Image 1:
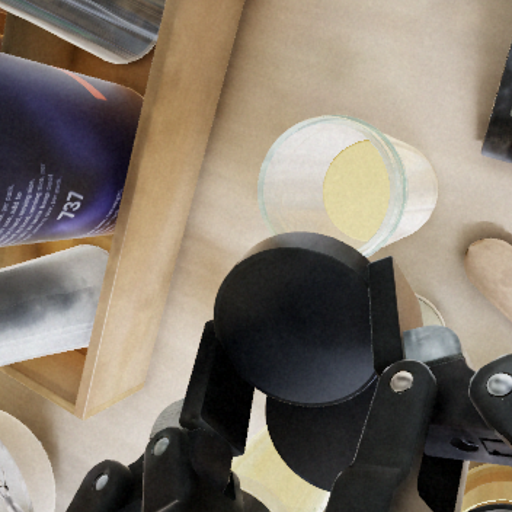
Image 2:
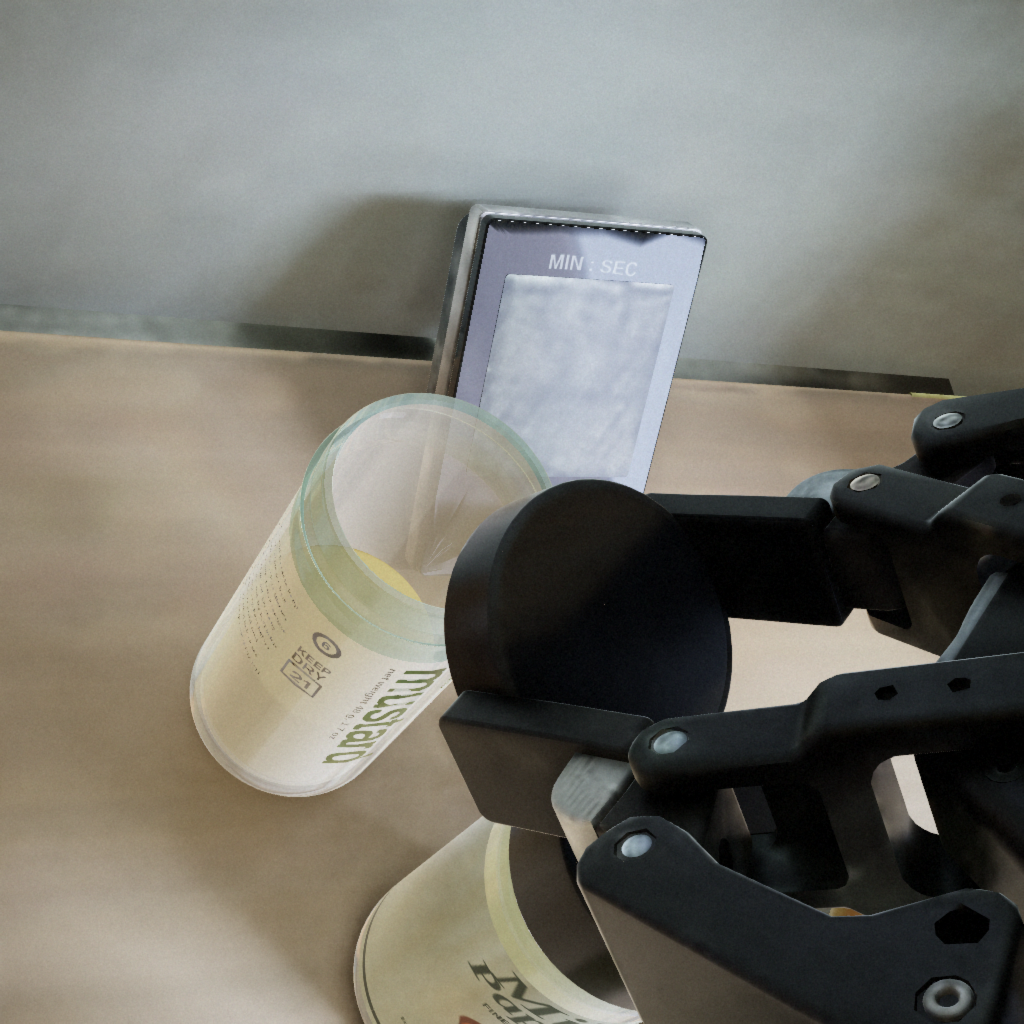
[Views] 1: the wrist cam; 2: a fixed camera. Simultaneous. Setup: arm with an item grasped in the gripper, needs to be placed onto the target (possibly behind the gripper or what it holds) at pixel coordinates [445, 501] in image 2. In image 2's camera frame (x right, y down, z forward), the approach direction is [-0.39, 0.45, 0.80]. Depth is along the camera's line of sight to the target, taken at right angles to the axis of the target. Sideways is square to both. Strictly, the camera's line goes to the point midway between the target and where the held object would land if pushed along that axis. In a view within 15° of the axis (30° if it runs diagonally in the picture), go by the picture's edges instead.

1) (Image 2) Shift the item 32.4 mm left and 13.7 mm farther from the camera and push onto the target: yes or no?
No. Tilt the item's rear end 16° left, pivoting on its leading end. Then make that move, and guide it straight on.
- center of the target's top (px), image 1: [322, 192]
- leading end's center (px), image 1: [307, 312]
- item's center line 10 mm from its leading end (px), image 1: [299, 329]
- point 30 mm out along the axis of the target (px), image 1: [285, 192]
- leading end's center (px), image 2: [571, 643]
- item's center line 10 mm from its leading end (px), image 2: [609, 632]
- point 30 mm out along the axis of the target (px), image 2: [511, 417]
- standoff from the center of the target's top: 13.9 mm
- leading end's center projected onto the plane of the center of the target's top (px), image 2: [537, 674]
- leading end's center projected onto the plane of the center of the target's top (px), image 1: [322, 303]
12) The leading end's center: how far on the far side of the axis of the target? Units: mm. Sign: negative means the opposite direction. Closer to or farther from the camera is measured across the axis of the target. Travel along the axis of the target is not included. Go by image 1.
11.3
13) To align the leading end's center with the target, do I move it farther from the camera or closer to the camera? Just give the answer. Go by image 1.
closer
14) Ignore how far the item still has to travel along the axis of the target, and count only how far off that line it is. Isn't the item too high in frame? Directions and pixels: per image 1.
No
